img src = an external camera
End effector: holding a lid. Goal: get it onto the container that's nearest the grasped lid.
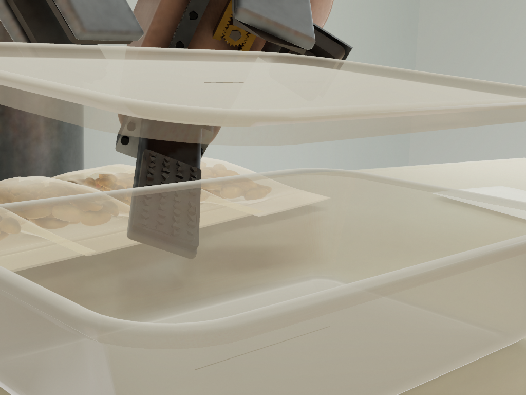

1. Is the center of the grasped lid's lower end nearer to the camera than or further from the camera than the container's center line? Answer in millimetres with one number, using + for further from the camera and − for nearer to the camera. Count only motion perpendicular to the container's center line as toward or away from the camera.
-7.7
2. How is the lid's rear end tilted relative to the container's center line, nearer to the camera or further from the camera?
Nearer
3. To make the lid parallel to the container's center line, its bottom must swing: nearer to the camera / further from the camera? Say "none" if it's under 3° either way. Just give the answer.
none
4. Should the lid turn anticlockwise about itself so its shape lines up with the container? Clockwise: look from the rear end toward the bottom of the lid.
No
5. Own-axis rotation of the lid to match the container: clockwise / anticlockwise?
Clockwise
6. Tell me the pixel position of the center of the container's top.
(272, 217)
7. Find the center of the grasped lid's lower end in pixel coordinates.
(264, 88)
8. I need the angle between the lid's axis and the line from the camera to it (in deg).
85°
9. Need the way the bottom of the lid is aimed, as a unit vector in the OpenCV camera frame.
[-0.10, 0.97, 0.23]
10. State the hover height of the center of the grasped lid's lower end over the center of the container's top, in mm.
36.0 mm
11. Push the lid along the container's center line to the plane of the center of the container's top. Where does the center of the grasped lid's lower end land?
(259, 223)
